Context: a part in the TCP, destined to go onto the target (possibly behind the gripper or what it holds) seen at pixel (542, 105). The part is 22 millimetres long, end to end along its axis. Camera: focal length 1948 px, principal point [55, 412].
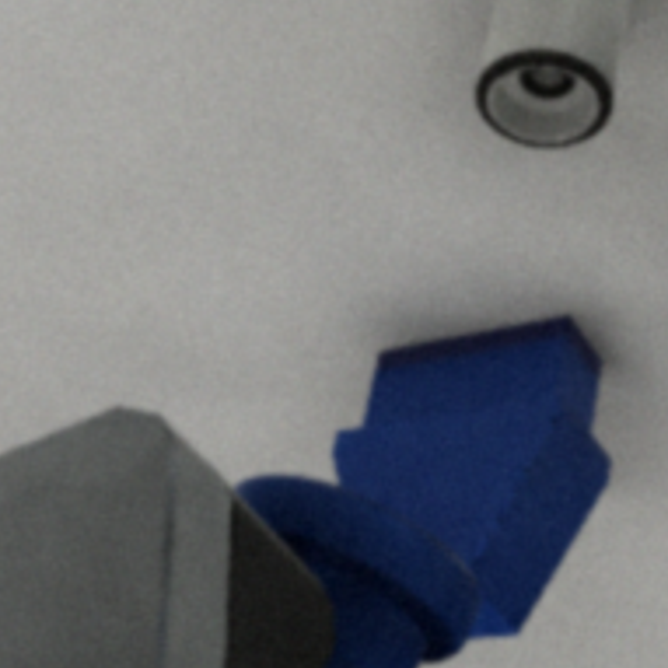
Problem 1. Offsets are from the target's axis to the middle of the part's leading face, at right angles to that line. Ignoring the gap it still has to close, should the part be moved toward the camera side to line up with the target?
Yes

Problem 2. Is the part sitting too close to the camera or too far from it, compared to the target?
Too far

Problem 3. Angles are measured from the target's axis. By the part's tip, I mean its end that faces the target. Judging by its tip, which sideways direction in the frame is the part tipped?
Right

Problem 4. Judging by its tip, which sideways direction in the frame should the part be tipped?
Left

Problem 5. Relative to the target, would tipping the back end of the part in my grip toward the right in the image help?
Yes

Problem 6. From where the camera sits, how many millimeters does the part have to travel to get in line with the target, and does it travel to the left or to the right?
5 mm, to the right

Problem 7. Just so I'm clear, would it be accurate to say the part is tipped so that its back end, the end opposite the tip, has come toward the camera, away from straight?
No
